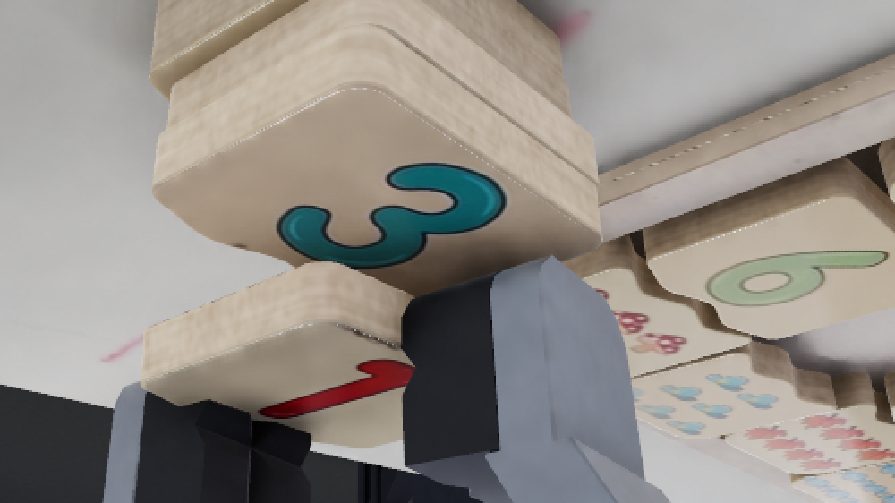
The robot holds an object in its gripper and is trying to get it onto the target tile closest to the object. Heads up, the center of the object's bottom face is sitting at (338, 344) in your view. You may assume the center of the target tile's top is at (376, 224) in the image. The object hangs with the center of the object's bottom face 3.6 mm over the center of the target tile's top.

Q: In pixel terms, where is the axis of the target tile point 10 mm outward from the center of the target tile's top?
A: (377, 325)
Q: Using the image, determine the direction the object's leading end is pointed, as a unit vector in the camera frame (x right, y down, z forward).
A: [-0.02, -0.89, 0.46]
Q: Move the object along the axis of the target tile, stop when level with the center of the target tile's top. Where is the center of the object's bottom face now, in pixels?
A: (338, 313)
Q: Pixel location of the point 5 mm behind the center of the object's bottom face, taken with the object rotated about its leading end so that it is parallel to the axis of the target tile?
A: (337, 389)
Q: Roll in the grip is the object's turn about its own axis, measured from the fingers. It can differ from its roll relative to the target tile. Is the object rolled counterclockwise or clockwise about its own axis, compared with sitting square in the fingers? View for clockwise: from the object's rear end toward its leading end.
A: Counterclockwise
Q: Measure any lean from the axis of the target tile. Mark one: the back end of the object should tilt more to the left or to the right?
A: left
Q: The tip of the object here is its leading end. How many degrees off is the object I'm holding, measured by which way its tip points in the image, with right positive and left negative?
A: -3°
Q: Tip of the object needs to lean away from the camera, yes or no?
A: Yes
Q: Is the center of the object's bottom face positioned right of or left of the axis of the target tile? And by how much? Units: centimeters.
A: Left, 0.37 cm
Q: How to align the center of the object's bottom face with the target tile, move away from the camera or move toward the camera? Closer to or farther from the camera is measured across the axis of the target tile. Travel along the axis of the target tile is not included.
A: Toward
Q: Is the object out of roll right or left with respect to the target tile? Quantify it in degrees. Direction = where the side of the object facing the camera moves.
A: Right, 1°
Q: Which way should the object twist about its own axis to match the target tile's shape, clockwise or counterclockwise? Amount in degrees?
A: Counterclockwise, 1°
